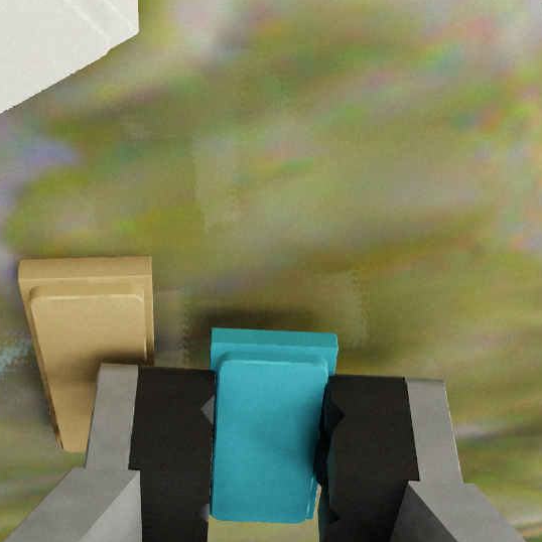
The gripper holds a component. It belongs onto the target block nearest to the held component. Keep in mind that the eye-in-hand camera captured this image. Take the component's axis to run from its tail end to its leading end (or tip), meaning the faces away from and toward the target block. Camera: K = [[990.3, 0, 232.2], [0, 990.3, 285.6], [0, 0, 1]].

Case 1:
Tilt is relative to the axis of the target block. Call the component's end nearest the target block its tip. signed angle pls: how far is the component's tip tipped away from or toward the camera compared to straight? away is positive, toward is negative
+21°
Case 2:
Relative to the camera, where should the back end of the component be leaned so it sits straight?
Away from the camera
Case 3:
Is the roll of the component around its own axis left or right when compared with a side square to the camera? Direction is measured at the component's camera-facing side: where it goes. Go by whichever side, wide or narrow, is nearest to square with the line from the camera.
right
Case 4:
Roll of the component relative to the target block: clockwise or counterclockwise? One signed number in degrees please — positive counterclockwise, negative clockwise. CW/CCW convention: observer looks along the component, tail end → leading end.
-1
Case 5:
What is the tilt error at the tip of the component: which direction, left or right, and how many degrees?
Right, 5°
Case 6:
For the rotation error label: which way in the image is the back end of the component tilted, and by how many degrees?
Left, 5°
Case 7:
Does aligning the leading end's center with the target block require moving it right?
no
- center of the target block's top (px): (97, 385)
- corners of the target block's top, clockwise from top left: (25, 299), (144, 295), (152, 449), (62, 453)
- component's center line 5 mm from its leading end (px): (265, 447)
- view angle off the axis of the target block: 63°
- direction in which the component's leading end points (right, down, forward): [0.01, -0.59, 0.81]
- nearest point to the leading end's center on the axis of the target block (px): (97, 429)
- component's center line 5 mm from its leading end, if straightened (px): (268, 455)
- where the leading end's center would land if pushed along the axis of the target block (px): (261, 377)
